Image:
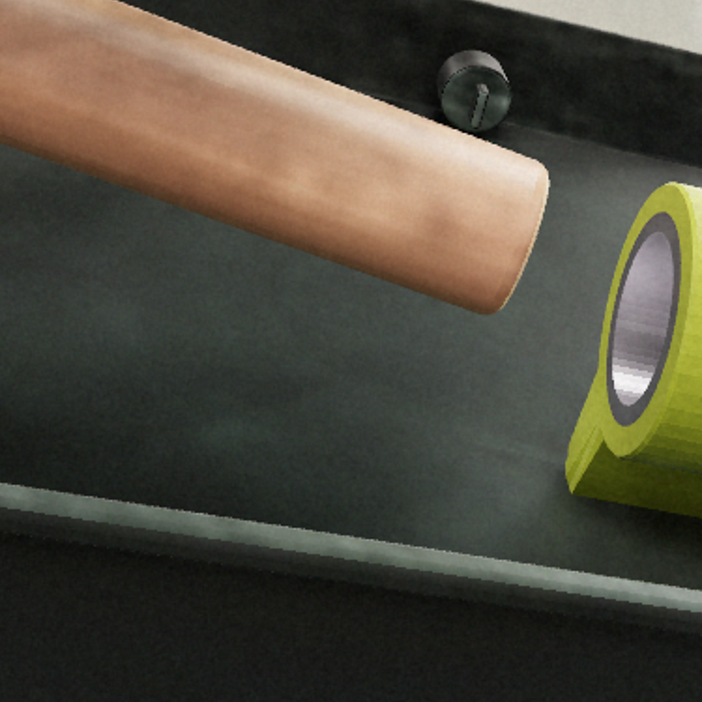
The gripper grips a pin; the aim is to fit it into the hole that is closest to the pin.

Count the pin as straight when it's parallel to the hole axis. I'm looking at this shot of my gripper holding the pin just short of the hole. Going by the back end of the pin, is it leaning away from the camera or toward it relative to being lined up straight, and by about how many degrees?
Away from the camera, 3°
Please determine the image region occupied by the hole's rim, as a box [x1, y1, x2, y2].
[612, 232, 673, 405]
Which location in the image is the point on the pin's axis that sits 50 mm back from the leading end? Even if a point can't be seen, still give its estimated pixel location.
(202, 124)
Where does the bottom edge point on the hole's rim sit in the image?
(624, 404)
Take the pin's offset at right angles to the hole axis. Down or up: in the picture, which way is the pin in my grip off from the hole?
up
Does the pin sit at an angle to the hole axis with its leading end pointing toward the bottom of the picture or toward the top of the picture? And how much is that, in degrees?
Down, 8°
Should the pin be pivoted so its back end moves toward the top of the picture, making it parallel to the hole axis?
No
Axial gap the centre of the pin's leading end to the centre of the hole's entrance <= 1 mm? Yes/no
No
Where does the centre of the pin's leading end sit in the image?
(523, 242)
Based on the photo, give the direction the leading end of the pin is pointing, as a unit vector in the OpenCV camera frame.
[0.93, 0.35, 0.10]
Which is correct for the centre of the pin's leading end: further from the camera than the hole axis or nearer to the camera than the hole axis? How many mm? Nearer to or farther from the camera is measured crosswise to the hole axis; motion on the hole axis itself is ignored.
Further, 4.4 mm
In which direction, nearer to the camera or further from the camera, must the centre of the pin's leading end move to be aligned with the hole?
Nearer
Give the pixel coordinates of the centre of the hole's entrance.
(641, 317)
